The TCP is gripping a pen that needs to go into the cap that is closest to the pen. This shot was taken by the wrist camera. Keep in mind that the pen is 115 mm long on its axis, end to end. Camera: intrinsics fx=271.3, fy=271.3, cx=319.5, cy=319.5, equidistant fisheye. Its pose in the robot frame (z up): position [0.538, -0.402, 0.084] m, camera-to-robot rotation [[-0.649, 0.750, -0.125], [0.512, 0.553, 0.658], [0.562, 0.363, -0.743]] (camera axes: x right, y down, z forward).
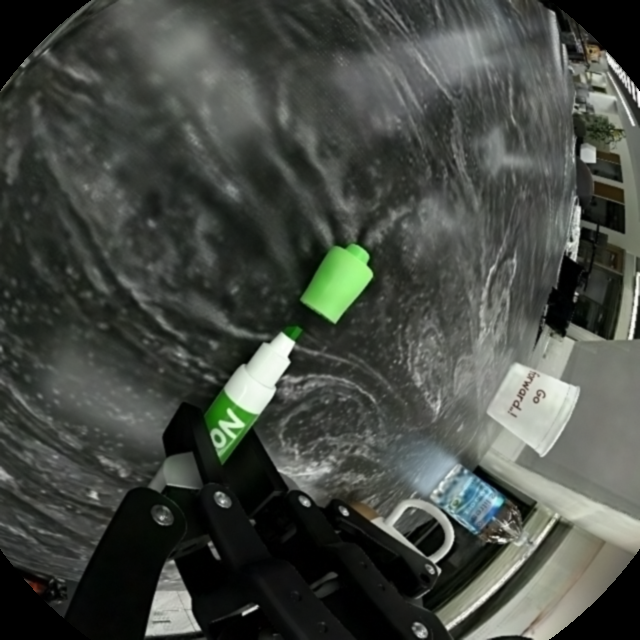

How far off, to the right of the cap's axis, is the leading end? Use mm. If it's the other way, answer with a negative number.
-2.7

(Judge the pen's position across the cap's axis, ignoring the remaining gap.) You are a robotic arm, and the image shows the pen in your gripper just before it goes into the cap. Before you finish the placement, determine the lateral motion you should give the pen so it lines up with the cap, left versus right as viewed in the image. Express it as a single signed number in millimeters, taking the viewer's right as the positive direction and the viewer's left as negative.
+2.7 mm

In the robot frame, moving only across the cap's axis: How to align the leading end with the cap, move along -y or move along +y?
+y

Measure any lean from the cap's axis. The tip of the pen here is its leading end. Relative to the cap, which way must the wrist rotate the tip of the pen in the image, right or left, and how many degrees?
Left, 2 degrees

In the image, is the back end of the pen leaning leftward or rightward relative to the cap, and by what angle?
Leftward, 2°

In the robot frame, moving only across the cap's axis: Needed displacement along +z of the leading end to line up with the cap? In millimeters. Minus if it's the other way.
0.4

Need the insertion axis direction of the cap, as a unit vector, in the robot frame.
[-0.99, -0.15, 0.00]

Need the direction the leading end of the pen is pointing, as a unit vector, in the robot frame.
[-0.99, -0.10, 0.00]

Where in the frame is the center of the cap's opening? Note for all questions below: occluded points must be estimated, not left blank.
(317, 312)

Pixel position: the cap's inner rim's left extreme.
(302, 301)

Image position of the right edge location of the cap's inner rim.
(331, 322)

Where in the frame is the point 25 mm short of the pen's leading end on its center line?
(257, 382)

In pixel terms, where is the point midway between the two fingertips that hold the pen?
(207, 431)

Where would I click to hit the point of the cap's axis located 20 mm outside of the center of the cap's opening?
(286, 357)

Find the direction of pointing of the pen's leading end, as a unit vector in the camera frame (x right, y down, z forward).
[0.59, -0.80, 0.06]

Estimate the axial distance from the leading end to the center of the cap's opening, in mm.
8.3 mm

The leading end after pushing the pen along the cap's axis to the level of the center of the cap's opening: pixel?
(311, 307)
